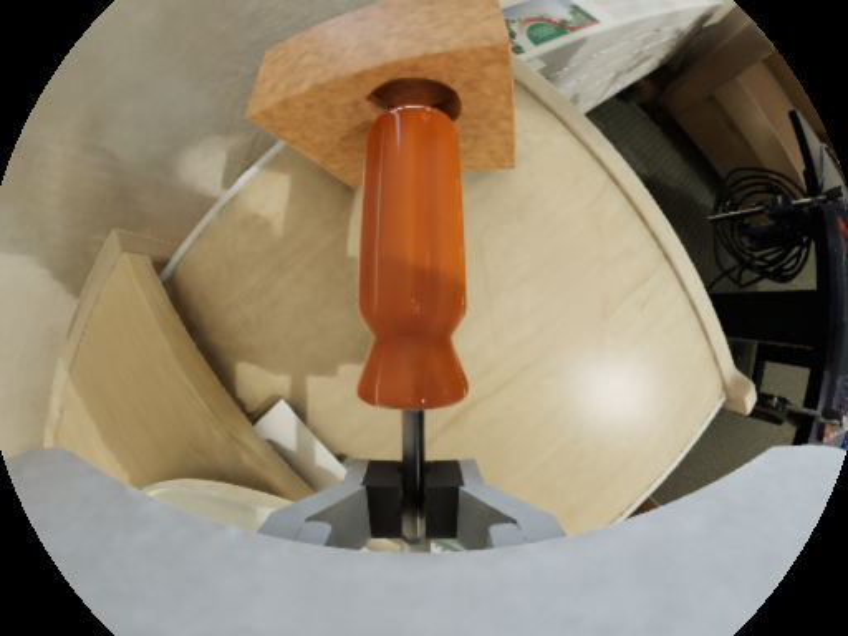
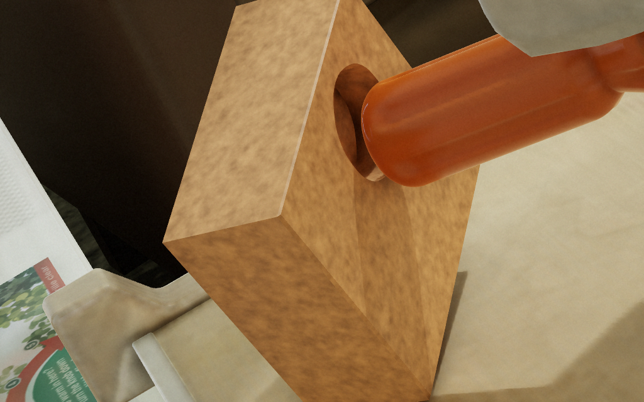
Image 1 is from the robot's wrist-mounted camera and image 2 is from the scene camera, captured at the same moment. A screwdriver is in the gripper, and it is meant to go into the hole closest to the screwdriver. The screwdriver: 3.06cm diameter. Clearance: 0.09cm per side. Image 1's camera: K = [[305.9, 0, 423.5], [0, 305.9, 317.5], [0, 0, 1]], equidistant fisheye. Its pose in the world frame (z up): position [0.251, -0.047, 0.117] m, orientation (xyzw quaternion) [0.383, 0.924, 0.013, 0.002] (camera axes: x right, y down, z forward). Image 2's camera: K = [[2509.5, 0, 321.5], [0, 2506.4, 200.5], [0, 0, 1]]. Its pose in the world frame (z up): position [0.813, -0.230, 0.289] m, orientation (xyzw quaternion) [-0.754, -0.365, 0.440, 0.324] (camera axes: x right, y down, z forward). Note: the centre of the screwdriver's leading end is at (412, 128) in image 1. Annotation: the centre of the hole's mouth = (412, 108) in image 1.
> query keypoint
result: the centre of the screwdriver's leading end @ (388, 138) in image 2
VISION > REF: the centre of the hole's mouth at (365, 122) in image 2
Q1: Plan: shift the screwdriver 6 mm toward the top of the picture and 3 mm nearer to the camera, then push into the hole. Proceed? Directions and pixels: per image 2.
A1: Not yet. Tilt the screwdriver's back end 7° toward the bottom of the picture and 4° further from the camera, pivoting on its leading end. Then make that move, and slide it straight in.
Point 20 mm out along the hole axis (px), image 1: (412, 158)
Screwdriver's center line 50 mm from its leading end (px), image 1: (412, 265)
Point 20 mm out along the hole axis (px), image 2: (429, 106)
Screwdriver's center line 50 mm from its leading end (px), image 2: (541, 78)
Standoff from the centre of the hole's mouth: 4 mm
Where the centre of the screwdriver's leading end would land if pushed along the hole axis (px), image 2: (375, 141)
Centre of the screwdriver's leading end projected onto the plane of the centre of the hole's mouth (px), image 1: (412, 119)
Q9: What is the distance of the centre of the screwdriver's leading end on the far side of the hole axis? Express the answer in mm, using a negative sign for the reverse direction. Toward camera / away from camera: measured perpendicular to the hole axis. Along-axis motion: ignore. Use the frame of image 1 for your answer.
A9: 6
